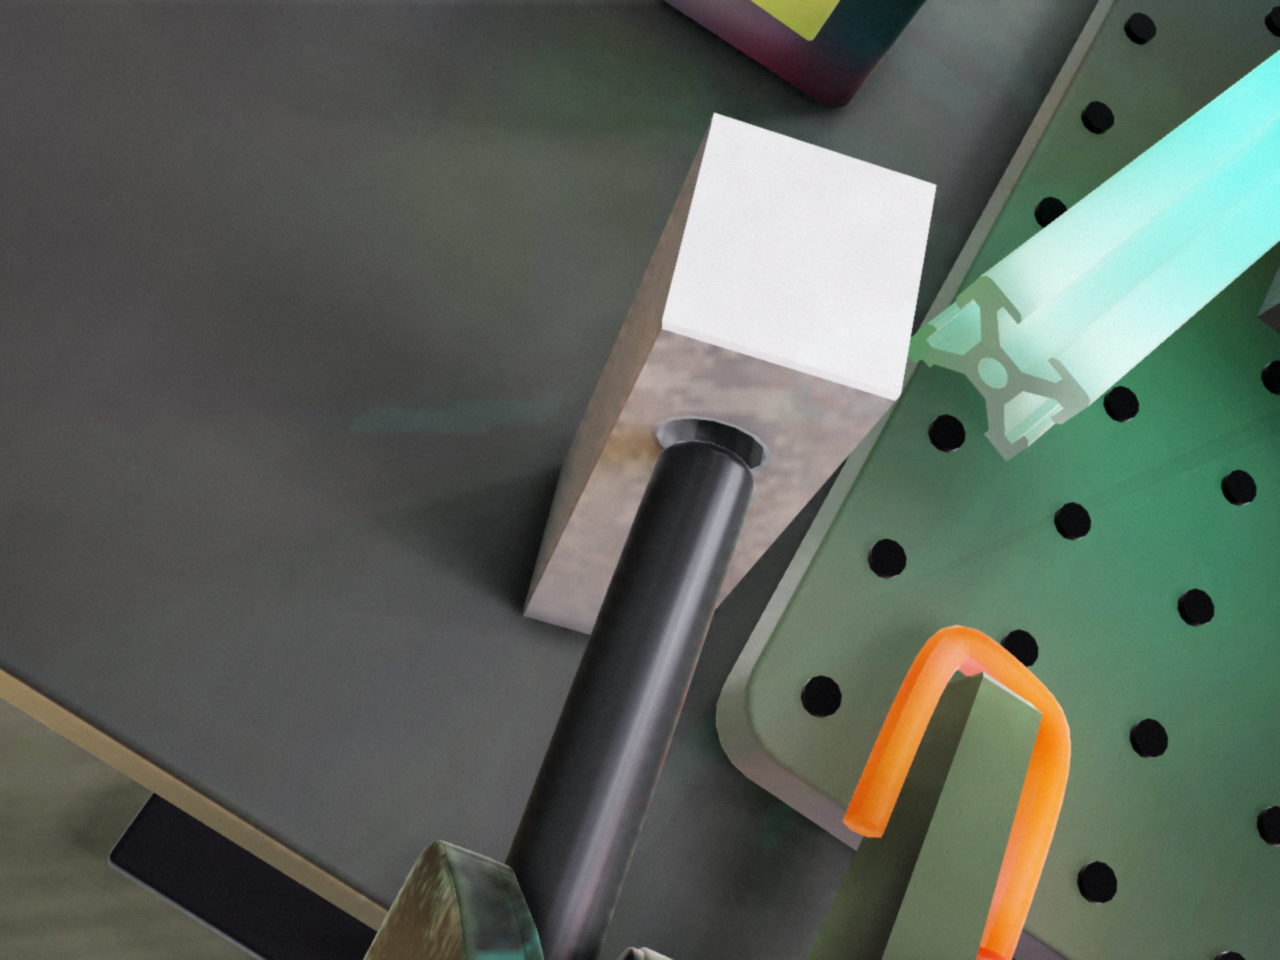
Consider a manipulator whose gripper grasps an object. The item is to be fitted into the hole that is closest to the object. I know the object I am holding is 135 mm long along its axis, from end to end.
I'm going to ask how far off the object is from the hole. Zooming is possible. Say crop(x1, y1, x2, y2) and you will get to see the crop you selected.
crop(490, 320, 1020, 850)
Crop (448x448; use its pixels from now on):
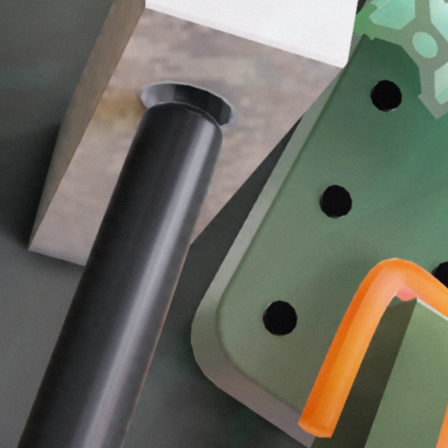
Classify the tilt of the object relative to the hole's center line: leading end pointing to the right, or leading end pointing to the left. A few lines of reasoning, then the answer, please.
Leading end at (186, 120)
30 mm back along its center line: (112, 328)
If it were straight, that would be at (135, 343)
The difference has a component of 25.7 px to the left
At about 8.53 px/mm, that's 25.7 / 8.53 = 3.0 mm
Its rear end leans asin(3.0 / 30) = 6° that way, so its leading end points to the right
Answer: right
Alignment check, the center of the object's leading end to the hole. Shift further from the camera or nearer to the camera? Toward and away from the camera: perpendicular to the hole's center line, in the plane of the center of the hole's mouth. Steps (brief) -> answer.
Leading end at (186, 120), hole at (186, 106)
Gap along the axis ≈ 0.9 mm
Pushed straight in, it lands at (187, 114)
Its miss has a component of 7.6 px further from the camera
Scale that way ≈ 3.46 px/mm
Offset = 7.6 / 3.46 = 2.2 mm
Answer: nearer
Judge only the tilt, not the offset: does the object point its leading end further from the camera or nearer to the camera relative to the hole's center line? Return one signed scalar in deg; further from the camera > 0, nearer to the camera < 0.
6
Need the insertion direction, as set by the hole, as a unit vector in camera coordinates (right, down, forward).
[0.22, -0.88, 0.41]
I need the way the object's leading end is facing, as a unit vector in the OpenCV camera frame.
[0.31, -0.81, 0.50]
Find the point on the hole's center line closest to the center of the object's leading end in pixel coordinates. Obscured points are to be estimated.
(185, 112)
